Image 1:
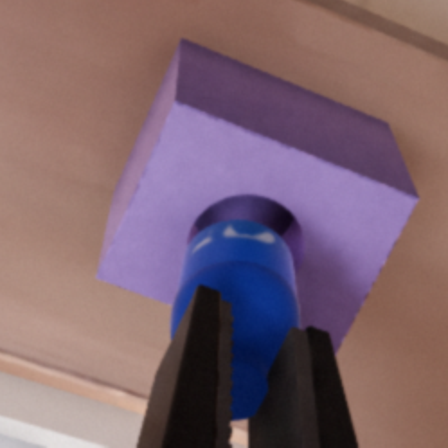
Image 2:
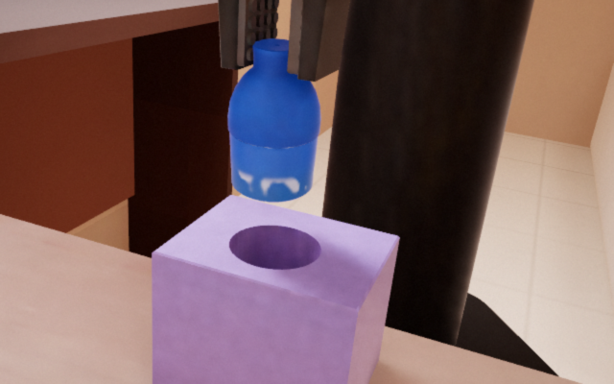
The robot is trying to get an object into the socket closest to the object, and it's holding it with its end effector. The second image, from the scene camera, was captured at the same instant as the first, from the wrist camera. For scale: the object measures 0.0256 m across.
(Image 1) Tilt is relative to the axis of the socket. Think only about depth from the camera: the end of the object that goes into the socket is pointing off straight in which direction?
Toward the camera
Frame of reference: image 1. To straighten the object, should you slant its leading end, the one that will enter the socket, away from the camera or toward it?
away
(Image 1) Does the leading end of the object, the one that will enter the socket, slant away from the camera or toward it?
toward
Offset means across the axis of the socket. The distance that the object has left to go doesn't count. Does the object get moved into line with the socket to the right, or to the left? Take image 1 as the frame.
right
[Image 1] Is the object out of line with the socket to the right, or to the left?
left
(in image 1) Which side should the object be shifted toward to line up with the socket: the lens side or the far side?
the far side
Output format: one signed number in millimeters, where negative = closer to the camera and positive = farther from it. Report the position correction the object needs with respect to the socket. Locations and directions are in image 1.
5.4
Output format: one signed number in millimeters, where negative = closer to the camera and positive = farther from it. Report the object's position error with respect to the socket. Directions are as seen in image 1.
-5.4
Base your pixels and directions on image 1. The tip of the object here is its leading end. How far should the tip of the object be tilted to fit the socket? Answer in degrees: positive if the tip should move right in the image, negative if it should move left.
-3°
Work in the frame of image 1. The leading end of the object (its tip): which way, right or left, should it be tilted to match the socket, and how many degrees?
Left, 3°
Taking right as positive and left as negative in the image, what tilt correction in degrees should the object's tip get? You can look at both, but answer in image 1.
-3°
